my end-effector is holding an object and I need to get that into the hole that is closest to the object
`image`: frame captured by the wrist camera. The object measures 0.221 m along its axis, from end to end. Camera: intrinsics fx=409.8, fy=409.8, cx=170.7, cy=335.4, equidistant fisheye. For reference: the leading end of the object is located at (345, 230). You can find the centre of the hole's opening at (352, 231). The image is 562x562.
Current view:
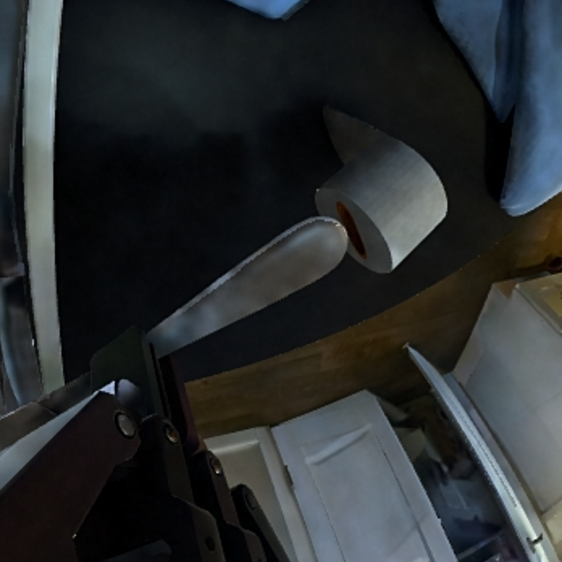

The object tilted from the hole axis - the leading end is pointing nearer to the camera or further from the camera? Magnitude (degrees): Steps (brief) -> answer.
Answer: If it were straight, the object would be seen about 68° from end-on
It's seen about 80° from end-on
Its tail end leans 80 - 68 = 12° further from the camera, so its leading end points nearer to the camera
Answer: 12° nearer
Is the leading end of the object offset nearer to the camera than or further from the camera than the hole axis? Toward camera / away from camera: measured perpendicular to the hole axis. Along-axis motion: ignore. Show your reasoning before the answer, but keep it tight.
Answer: Leading end at (345, 230), hole at (352, 231)
Gap along the axis ≈ 8.8 mm
Pushed straight in, it lands at (364, 212)
Its miss has a component of 21.7 px nearer to the camera
Scale that way ≈ 1.22 px/mm
Offset = 21.7 / 1.22 = 17.8 mm
Answer: nearer
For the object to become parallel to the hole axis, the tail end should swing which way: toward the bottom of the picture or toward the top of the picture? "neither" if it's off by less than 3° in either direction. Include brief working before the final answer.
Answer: Leading end at (345, 230)
50 mm back along its center line: (203, 315)
If it were straight, that would be at (217, 343)
The difference has a component of 31.6 px toward the top of the picture
At about 3.41 px/mm, that's 31.6 / 3.41 = 9.3 mm
Its tail end leans asin(9.3 / 50) = 11° that way, so its leading end points toward the bottom of the picture
Answer: down
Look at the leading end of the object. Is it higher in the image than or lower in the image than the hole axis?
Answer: higher
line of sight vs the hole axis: 68°
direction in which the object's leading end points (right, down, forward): [0.81, -0.49, -0.32]
